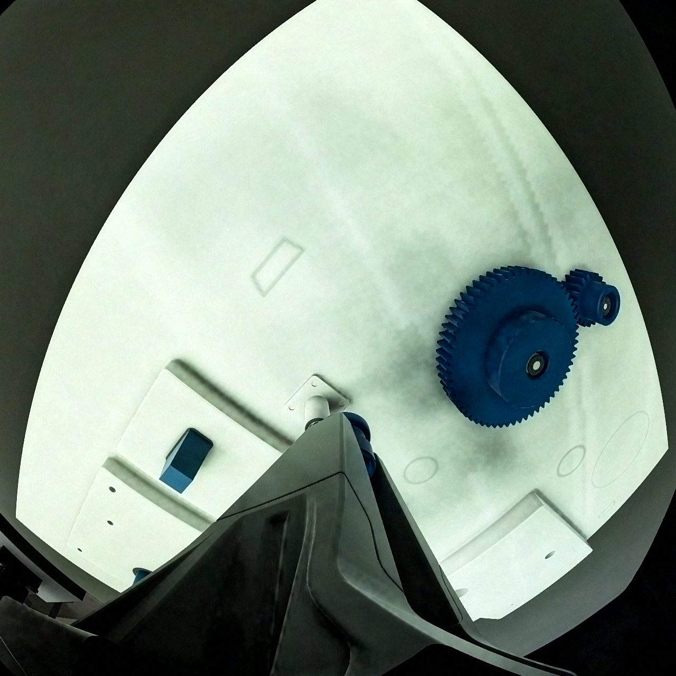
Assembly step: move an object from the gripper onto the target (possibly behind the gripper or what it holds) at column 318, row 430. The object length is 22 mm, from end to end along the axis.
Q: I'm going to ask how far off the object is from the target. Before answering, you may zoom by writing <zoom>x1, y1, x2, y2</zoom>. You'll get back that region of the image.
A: <zoom>290, 370, 400, 480</zoom>
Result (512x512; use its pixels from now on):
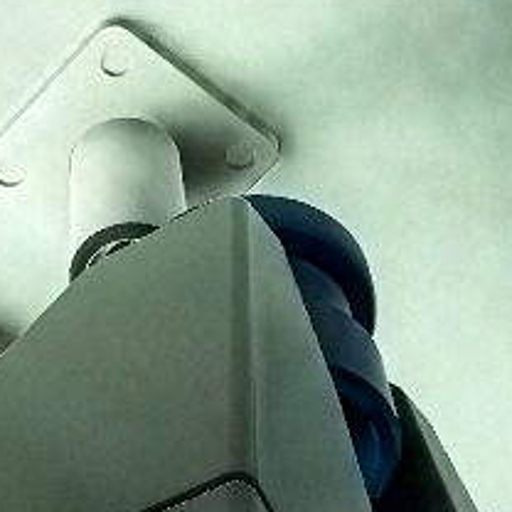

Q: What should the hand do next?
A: Shift the object 7.2 mm left and 4.5 mm away from the camera. Then guide it straight on.

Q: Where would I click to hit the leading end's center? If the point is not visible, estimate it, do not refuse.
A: (248, 292)

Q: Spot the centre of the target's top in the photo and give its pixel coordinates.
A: (132, 279)

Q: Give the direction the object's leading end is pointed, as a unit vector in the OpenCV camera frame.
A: [-0.07, -0.32, 0.94]

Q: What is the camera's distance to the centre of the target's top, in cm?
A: 10.1 cm

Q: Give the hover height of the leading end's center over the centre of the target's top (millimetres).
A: 9.5 mm

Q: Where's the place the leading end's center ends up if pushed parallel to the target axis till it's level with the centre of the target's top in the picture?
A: (233, 210)

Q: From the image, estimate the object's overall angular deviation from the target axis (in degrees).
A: 1.8 degrees
